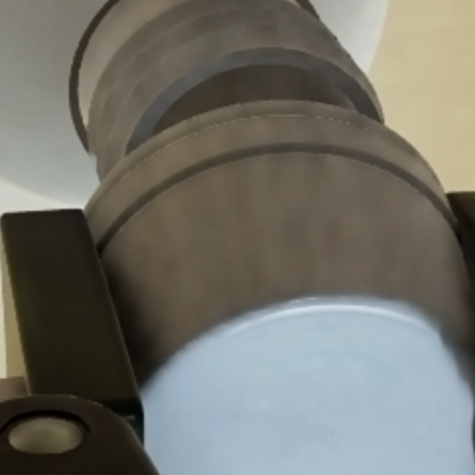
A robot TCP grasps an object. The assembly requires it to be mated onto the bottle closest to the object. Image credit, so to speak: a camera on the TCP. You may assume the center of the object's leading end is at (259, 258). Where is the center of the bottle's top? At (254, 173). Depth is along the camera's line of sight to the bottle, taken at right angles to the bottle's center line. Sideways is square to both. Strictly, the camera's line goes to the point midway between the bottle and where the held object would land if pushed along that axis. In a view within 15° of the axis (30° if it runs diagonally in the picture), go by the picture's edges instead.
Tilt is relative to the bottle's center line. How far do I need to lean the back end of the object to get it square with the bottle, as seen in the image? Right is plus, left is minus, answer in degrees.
8°
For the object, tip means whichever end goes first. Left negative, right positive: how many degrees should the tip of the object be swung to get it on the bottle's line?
-8°
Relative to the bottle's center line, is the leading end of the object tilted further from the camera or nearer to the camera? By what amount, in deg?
nearer, 6°
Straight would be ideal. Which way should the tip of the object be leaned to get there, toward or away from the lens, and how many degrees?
Away from the lens, 6°
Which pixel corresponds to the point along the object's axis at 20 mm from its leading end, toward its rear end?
(303, 418)
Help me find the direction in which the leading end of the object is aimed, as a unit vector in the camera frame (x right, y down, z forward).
[-0.05, -0.56, 0.83]
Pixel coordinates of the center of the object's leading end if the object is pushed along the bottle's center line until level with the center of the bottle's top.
(219, 185)
